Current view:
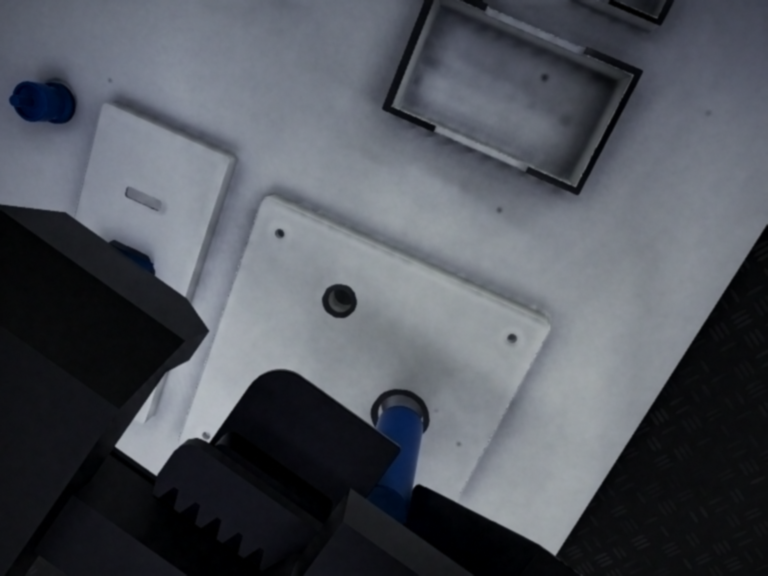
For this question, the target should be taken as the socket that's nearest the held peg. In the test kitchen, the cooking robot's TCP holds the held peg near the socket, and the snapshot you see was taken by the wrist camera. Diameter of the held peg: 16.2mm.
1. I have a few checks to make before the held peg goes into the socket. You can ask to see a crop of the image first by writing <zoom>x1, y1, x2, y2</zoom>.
<zoom>280, 300, 510, 530</zoom>
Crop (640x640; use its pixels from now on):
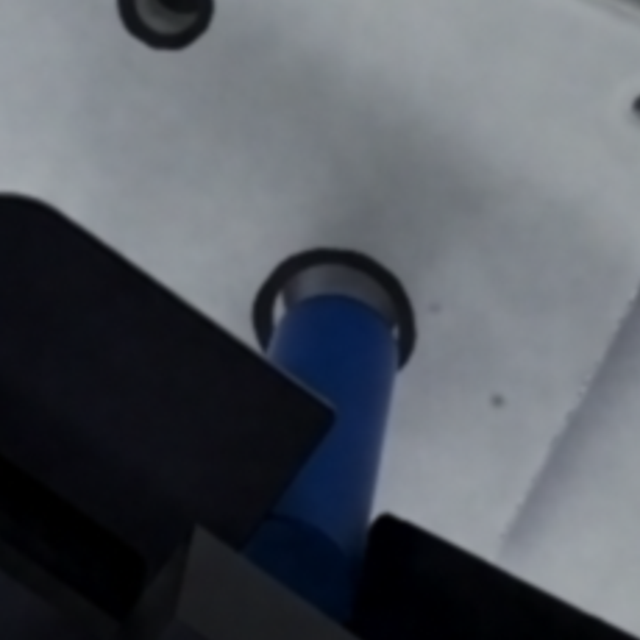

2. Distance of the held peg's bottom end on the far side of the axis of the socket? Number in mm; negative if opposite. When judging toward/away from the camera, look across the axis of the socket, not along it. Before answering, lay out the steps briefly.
Leading end at [335, 350], socket at [335, 322]
Gap along the axis ≈ 12.6 mm
Pushed straight in, it lands at [347, 305]
Its miss has a component of 19.7 px toward the camera
Scale that way ≈ 6.68 px/mm
Offset = 19.7 / 6.68 = 2.9 mm
So: -2.9

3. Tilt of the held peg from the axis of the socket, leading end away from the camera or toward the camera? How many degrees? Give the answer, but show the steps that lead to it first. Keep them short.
Leading end at [335, 350]
30 mm back along its center line: [301, 481]
If it were straight, that would be at [298, 483]
The difference has a component of 2.8 px toward the camera
At about 7.92 px/mm, that's 2.8 / 7.92 = 0.4 mm
Its back end leans asin(0.4 / 30) = 1° that way, so its leading end points away from the camera
So: Away, 1°

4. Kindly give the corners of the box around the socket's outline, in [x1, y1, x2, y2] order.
[272, 264, 398, 379]

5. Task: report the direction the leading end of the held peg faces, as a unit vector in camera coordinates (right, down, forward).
[0.15, -0.25, 0.96]

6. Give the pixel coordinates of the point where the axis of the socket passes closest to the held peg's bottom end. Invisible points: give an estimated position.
[321, 368]
